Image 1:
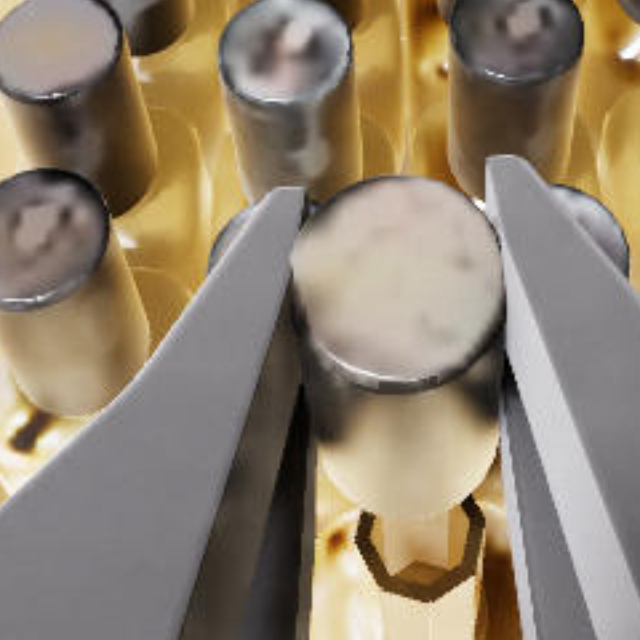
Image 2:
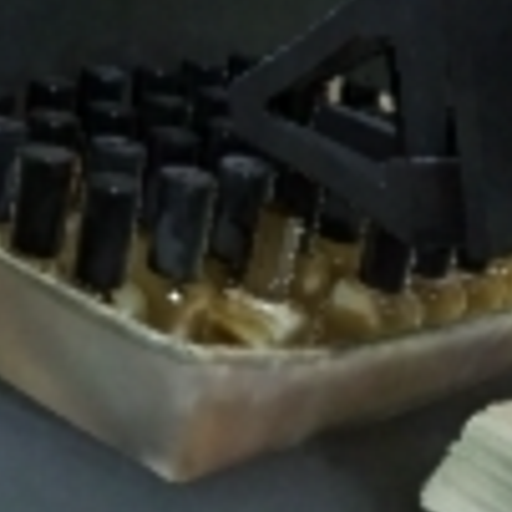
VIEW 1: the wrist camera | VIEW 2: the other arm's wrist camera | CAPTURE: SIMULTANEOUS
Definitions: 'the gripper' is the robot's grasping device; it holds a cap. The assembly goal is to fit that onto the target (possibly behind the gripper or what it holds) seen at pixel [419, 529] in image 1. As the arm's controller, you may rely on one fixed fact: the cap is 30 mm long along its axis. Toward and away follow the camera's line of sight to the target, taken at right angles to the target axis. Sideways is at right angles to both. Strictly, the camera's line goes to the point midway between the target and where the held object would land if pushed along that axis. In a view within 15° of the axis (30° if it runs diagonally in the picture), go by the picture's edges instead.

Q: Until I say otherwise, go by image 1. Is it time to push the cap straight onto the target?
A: Not yet. Move the cap 1 mm right and 4 mm to the near side. Then slide it straight on.
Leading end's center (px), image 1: (406, 422)
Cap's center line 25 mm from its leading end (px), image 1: (399, 299)
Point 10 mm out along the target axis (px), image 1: (418, 491)
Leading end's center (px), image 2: (276, 159)
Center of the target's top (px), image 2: (282, 211)
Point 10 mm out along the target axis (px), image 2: (288, 177)
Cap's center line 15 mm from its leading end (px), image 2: (286, 108)
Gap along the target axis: 14 mm
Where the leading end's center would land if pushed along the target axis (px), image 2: (268, 205)
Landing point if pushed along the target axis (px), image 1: (409, 478)
